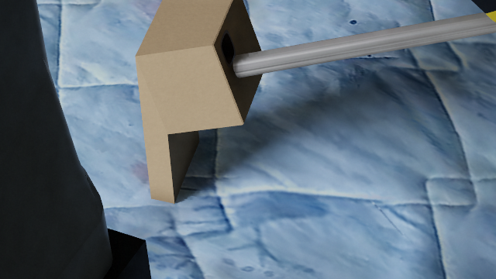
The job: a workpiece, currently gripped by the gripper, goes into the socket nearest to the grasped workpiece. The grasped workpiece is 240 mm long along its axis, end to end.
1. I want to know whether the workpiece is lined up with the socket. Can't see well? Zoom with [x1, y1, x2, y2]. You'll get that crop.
[170, 0, 300, 130]
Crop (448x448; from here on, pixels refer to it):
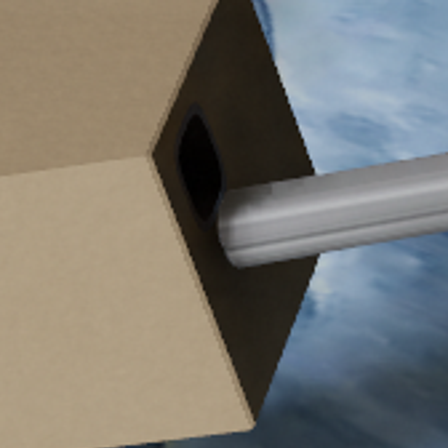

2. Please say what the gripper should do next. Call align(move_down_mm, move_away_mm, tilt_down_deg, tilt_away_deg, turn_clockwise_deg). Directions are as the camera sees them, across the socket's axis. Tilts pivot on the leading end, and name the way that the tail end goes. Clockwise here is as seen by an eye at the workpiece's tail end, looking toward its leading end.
align(-7.0, -1.5, 2, -2, 0)

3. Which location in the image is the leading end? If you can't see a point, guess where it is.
[227, 230]

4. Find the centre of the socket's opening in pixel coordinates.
[200, 167]

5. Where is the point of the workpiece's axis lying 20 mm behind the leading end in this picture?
[405, 199]

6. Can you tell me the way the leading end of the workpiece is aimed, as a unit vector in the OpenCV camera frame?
[-0.93, 0.15, 0.33]

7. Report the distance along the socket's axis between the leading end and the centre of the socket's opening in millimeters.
1.5 mm

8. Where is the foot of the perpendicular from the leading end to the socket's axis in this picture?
[213, 165]

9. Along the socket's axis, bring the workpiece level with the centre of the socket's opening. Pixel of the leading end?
[214, 232]

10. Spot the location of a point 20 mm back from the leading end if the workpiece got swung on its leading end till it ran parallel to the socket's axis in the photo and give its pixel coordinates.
[403, 206]

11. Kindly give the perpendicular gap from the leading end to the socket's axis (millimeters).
7.1 mm
